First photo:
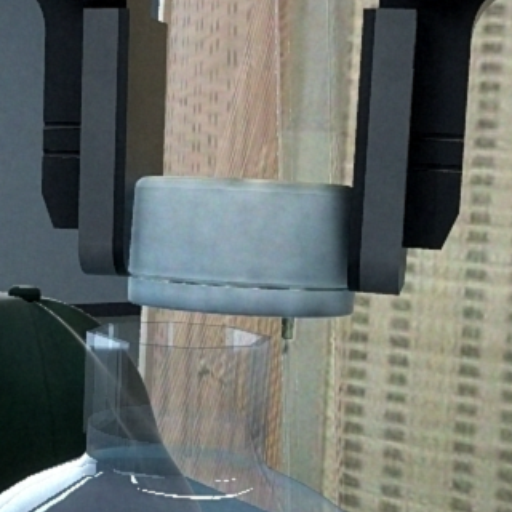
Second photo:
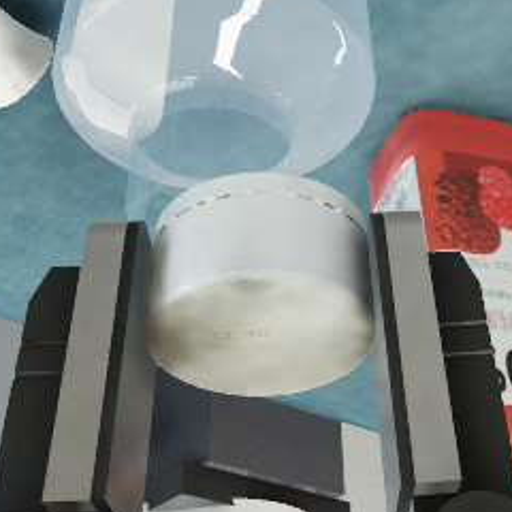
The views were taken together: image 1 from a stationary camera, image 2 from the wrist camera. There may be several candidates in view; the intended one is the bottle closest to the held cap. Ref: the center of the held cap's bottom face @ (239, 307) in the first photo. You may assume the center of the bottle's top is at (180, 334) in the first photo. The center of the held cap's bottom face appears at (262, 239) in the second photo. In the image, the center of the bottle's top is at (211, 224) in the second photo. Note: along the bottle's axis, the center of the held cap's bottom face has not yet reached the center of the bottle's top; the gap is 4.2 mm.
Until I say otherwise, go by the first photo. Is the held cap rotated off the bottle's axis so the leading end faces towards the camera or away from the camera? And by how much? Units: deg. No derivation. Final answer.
2.8° towards
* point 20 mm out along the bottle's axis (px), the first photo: (186, 193)
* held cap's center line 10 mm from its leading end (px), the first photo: (243, 236)
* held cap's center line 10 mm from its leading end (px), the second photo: (261, 297)
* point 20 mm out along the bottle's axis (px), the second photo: (204, 344)
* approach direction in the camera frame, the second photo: [-0.06, -0.75, 0.66]
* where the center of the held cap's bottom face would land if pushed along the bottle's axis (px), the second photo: (262, 215)
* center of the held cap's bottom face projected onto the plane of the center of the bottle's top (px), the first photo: (238, 336)
